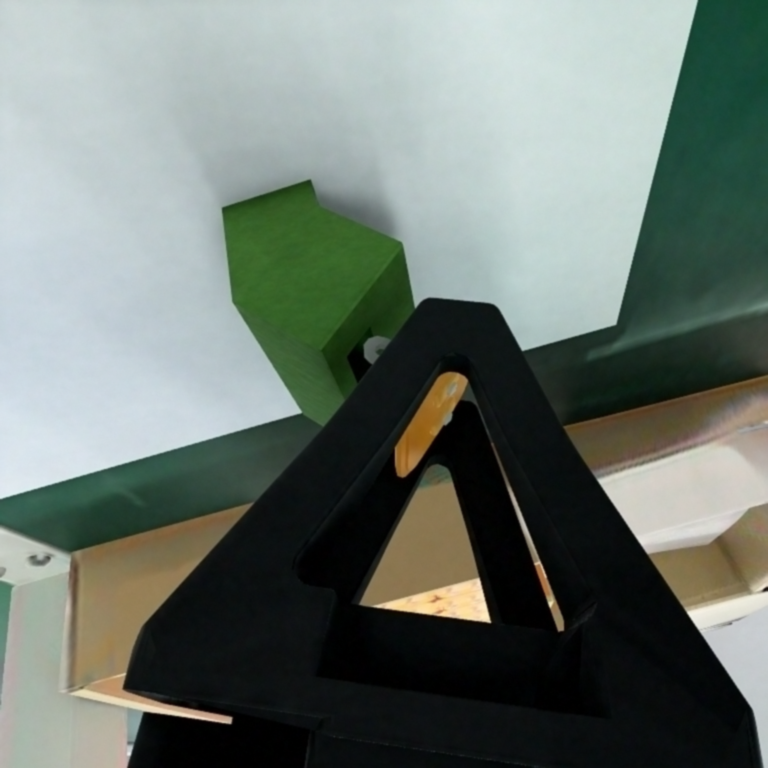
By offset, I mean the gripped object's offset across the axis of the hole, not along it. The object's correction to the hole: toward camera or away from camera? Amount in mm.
Away from camera, 9.7 mm.
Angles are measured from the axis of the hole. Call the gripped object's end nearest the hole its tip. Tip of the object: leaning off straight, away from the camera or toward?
Toward
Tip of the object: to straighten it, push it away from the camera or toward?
Away
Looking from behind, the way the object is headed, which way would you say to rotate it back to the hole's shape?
Counterclockwise.
